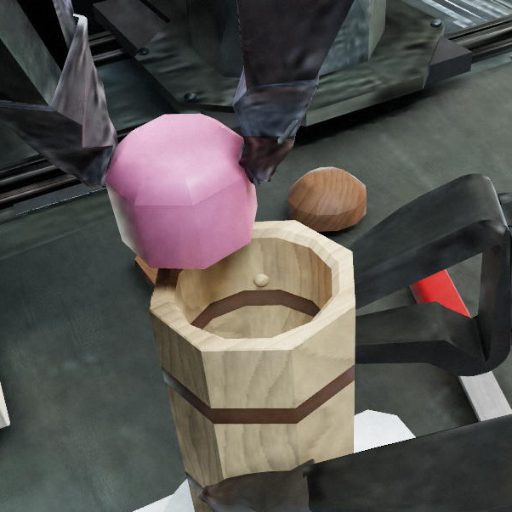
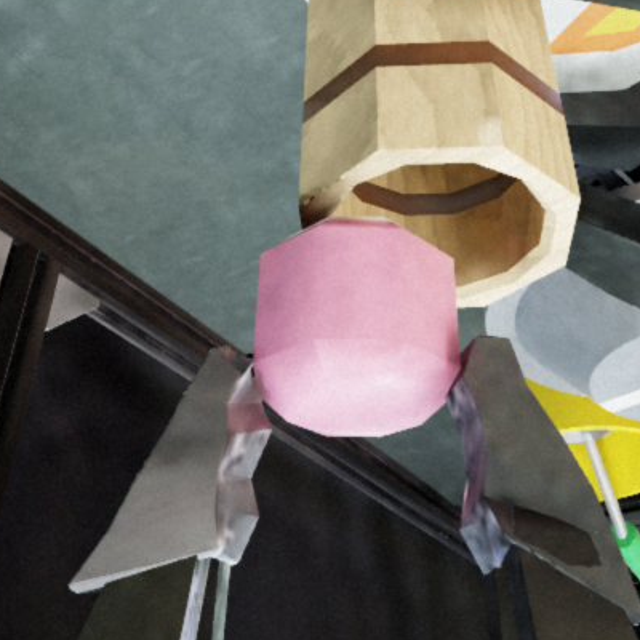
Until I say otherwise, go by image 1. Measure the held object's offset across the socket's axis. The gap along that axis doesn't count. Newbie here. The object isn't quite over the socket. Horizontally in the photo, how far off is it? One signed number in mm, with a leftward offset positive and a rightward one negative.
+11.2 mm

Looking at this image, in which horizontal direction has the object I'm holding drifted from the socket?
To the left.

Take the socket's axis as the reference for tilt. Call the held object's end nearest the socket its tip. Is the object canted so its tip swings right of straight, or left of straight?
Right

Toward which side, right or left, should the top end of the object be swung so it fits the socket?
right

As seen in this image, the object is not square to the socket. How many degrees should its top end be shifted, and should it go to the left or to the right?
2 degrees, to the right

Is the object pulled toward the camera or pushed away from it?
pushed

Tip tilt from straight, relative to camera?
6° away from the camera.
